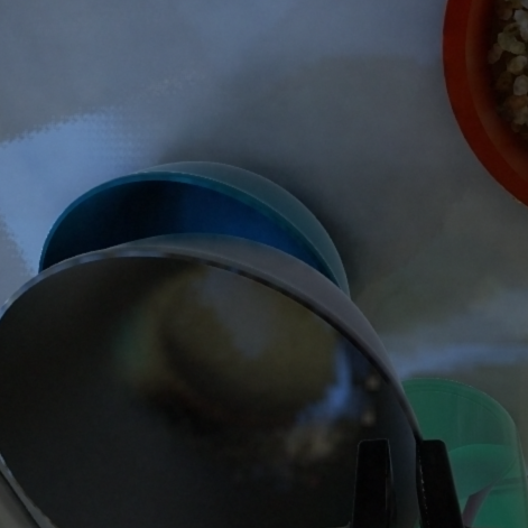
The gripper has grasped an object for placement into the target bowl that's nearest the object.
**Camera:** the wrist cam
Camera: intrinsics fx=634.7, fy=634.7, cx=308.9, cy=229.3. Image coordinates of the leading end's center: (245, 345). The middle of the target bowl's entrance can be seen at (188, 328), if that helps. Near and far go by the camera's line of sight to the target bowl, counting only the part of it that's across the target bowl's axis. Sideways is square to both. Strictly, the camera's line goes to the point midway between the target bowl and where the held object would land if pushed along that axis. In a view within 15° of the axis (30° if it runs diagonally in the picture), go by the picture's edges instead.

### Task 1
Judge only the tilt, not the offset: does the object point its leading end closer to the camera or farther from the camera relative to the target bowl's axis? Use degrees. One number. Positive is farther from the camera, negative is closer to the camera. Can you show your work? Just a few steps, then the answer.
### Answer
Leading end at (245, 345)
50 mm back along its center line: (188, 455)
If it were straight, that would be at (184, 456)
The difference has a component of 2.9 px closer to the camera
At about 2.74 px/mm, that's 2.9 / 2.74 = 1.1 mm
Its tail end leans asin(1.1 / 50) = 1° that way, so its leading end points farther from the camera
Answer: 1
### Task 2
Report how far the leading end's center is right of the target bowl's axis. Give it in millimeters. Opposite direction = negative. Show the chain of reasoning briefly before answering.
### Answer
Leading end at (245, 345), target bowl at (188, 328)
Gap along the axis ≈ 3.0 mm
Pushed straight in, it lands at (247, 340)
Its miss has a component of 56.7 px right
Scale that way ≈ 3.0 px/mm
Offset = 56.7 / 3.0 = 18.9 mm
Answer: 18.9
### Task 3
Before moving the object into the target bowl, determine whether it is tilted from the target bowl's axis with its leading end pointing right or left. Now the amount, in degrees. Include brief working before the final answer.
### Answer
Leading end at (245, 345)
50 mm back along its center line: (188, 455)
If it were straight, that would be at (184, 456)
The difference has a component of 2.7 px right
At about 3.9 px/mm, that's 2.7 / 3.9 = 0.7 mm
Its tail end leans asin(0.7 / 50) = 1° that way, so its leading end points left
Answer: 1 degree left
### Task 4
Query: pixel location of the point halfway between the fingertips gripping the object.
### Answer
(405, 475)
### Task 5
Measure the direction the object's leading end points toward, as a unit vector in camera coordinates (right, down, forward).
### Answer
[0.20, -0.40, 0.90]
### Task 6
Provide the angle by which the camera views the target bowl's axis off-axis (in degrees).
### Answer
41
